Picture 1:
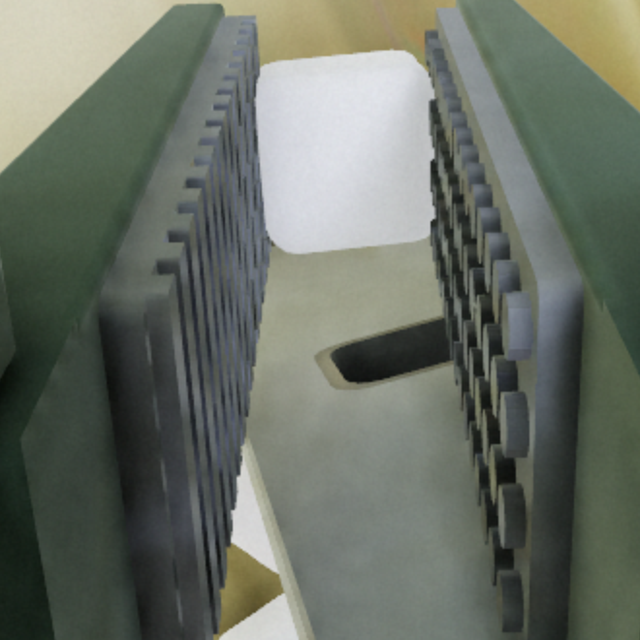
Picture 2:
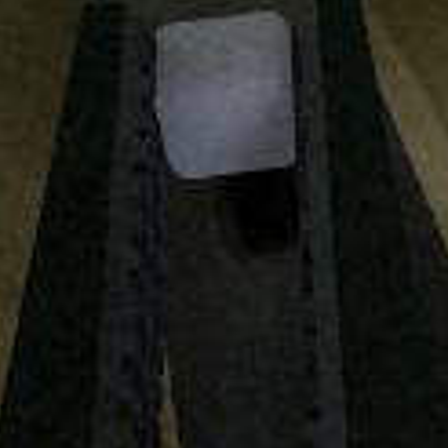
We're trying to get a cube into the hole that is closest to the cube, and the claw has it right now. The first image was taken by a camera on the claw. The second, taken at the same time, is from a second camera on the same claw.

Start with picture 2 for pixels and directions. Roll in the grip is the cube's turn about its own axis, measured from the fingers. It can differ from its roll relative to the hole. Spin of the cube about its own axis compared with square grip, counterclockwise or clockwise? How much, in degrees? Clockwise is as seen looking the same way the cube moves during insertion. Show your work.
Across its leading end, its midline runs from (171, 150) to (300, 131)
Square in the fingers, that would run from (171, 145) to (300, 135)
So it's rolled about 6° counterclockwise
Final answer: counterclockwise, 6°
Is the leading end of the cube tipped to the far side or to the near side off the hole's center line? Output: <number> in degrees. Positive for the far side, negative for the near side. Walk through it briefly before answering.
If it were straight, the cube would be seen about 48° from end-on
It's seen about 40° from end-on
Its back end leans 48 - 40 = 8° to the near side, so its leading end points to the far side
Final answer: 8
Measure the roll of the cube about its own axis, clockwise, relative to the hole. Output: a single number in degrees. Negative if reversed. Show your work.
Across its leading end, its midline runs from (171, 150) to (300, 131)
Matched to the hole, that would run from (172, 154) to (299, 126)
So it's rolled about 5° clockwise
Final answer: 5
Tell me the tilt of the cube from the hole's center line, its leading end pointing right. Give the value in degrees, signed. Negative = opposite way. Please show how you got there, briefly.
Leading end at (235, 140)
10 mm back along its center line: (226, 84)
If it were straight, that would be at (214, 80)
The difference has a component of 10.3 px right
At about 8.67 px/mm, that's 10.3 / 8.67 = 1.2 mm
Its back end leans asin(1.2 / 10) = 7° that way, so its leading end points left
Final answer: -7
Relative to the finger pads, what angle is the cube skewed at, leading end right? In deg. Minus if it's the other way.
3
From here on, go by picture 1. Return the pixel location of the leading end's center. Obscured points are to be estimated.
(352, 235)
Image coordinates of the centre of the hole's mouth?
(426, 343)
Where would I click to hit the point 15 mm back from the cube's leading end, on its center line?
(338, 75)
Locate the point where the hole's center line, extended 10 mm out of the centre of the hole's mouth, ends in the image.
(405, 247)
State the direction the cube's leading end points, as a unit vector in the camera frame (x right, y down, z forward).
[0.08, 0.91, 0.41]
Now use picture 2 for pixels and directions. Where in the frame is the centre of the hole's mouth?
(296, 192)
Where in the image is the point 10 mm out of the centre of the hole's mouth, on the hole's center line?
(278, 138)
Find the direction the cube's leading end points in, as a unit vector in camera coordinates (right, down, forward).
[0.12, 0.69, 0.71]
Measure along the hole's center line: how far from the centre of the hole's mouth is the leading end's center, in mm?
12.6 mm
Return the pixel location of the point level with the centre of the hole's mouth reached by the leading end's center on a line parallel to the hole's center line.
(261, 209)
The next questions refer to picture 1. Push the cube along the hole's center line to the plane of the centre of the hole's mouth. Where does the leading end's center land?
(381, 359)
